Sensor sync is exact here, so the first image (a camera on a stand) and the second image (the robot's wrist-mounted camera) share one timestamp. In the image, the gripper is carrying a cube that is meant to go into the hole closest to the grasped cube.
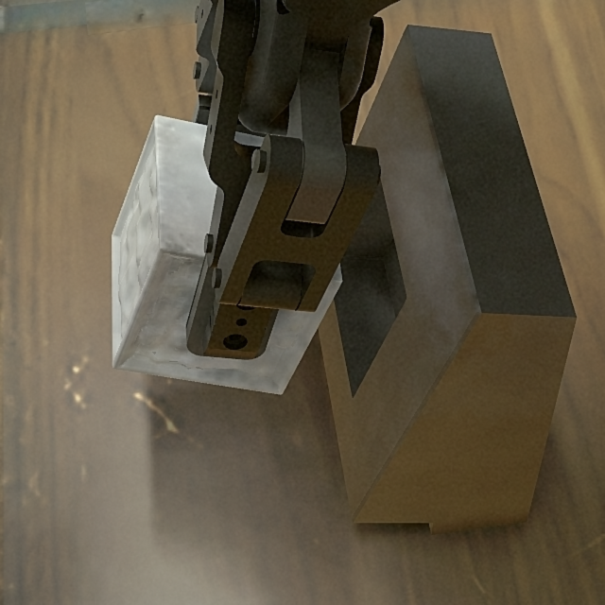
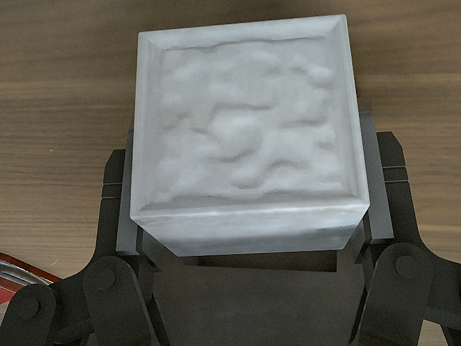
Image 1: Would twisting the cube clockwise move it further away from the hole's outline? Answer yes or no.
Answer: No

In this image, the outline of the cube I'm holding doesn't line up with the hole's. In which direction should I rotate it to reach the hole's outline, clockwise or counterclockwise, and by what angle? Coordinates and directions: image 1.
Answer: Clockwise, 6°.

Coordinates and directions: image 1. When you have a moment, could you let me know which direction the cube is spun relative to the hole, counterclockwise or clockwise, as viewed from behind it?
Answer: Counterclockwise

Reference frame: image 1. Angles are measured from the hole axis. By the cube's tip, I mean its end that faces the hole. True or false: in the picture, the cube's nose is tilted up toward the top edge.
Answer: False

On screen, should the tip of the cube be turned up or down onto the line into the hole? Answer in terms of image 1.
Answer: up

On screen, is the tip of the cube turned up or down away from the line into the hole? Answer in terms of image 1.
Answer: down
